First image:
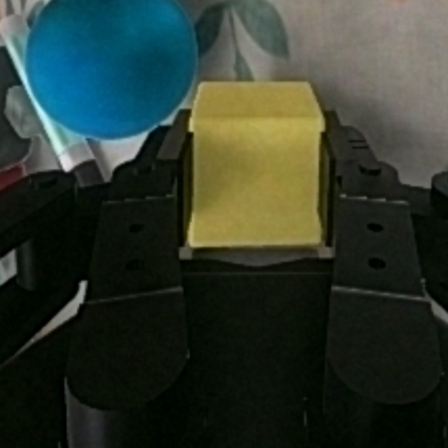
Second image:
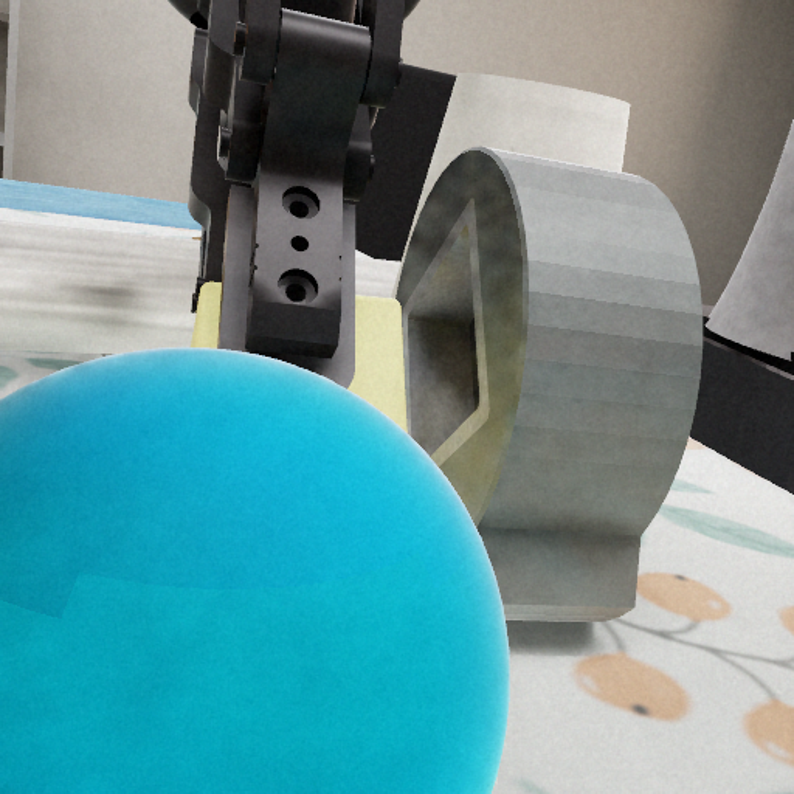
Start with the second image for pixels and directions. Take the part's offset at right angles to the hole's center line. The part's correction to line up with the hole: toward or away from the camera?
Away

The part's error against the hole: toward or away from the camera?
Toward

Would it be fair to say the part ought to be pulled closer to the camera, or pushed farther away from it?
pushed

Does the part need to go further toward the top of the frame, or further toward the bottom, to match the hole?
Further toward the top

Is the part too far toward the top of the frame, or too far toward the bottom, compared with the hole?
Too far toward the bottom
